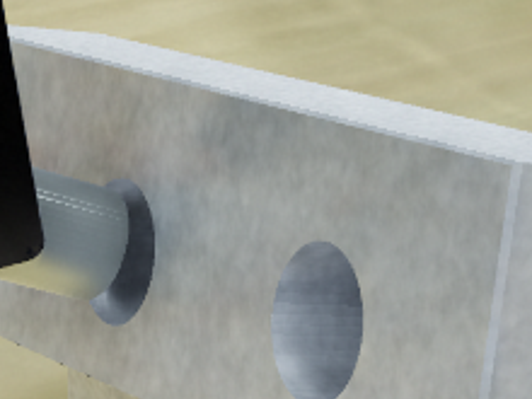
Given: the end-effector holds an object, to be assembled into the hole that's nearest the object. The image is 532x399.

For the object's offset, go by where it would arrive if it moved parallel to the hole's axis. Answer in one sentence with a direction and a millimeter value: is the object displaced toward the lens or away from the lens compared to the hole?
It is displaced 1 mm toward the lens.
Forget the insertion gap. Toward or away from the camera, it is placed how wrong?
Too much toward the camera
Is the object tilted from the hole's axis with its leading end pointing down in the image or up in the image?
Down
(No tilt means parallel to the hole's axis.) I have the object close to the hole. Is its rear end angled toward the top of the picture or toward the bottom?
Top
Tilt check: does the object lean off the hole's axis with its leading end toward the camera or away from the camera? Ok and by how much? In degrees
Toward, 3°
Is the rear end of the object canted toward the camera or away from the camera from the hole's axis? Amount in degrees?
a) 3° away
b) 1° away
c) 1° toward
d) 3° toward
a
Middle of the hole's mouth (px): [117, 251]
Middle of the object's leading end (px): [102, 246]
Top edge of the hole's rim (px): [121, 177]
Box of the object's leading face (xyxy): [74, 190, 131, 302]
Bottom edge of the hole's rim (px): [114, 325]
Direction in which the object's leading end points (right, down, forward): [0.86, 0.23, 0.46]
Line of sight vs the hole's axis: 61°
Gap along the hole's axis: 2 mm
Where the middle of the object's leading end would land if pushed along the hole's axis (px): [121, 247]
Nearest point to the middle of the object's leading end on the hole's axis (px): [98, 250]
